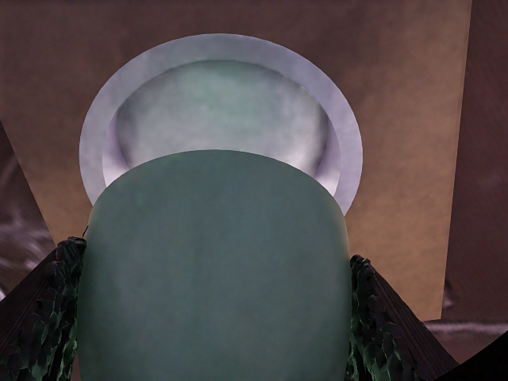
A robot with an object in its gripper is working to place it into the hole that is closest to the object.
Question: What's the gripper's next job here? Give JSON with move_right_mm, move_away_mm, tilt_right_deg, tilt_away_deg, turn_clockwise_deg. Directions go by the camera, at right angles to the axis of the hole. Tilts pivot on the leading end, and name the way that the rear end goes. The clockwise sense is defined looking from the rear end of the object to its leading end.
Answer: {"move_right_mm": 0.5, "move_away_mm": -3.7, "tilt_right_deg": 0, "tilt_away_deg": -11, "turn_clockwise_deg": 0}
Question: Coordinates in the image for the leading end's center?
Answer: [218, 246]
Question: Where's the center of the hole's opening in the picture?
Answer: [222, 173]
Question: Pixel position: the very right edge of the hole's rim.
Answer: [339, 176]
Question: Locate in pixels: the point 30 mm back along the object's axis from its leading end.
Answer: [214, 364]
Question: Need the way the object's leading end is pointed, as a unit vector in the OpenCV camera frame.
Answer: [-0.02, -0.70, 0.71]
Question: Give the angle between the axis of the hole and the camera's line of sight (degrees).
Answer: 32°
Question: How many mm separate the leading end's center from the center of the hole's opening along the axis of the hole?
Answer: 27.1 mm
